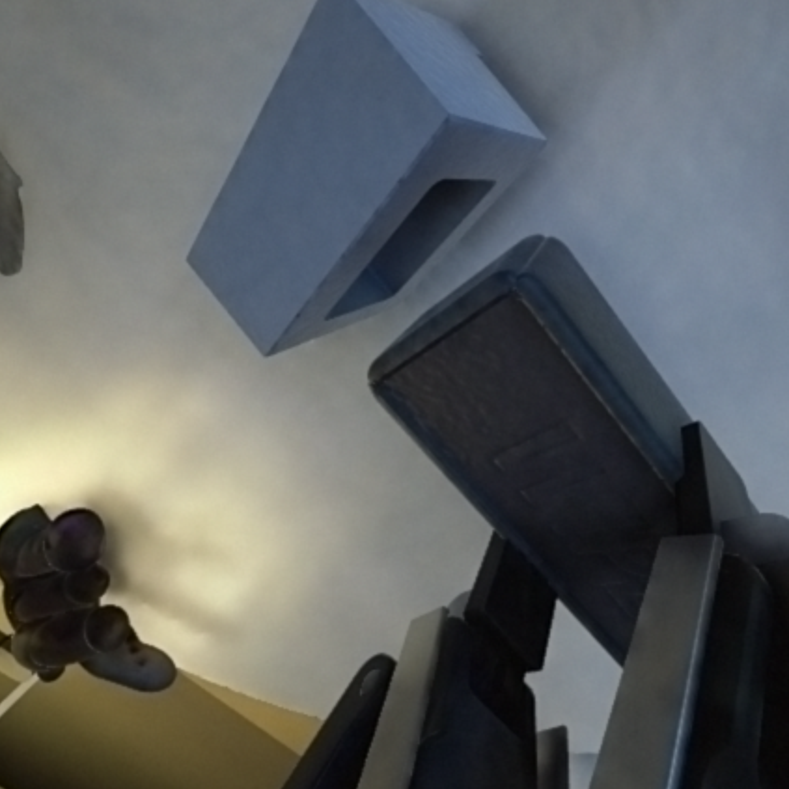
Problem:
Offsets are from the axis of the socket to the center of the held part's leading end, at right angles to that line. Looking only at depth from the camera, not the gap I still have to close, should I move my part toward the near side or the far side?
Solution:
Toward the far side.

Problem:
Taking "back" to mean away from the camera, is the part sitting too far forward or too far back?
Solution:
too far forward

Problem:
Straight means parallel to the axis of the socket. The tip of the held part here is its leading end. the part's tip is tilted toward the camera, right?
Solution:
yes
